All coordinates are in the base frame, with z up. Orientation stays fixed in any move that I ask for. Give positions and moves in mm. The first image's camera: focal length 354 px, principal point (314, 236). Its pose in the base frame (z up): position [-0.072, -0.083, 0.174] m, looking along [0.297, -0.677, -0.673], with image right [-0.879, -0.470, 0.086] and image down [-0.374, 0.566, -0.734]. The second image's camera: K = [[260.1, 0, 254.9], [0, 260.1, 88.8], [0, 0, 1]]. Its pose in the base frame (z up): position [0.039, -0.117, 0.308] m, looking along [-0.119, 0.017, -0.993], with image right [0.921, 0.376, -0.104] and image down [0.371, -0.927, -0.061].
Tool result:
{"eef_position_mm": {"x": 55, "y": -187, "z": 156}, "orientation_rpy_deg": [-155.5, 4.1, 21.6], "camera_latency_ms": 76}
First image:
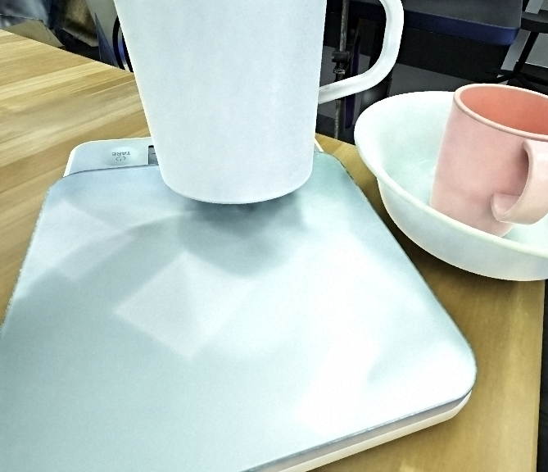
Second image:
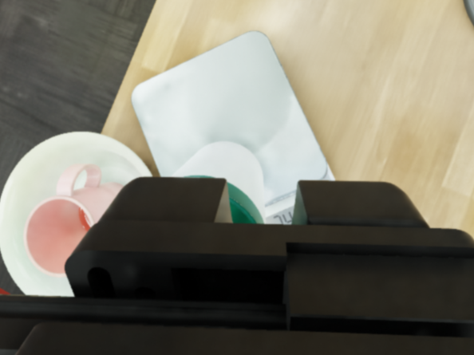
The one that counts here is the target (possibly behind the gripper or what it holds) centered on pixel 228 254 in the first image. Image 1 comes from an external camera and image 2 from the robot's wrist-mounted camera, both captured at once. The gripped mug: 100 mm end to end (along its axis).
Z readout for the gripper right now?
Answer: 156 mm
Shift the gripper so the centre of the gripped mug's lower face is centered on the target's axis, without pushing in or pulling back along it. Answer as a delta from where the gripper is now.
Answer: {"x": -19, "y": 34, "z": 0}
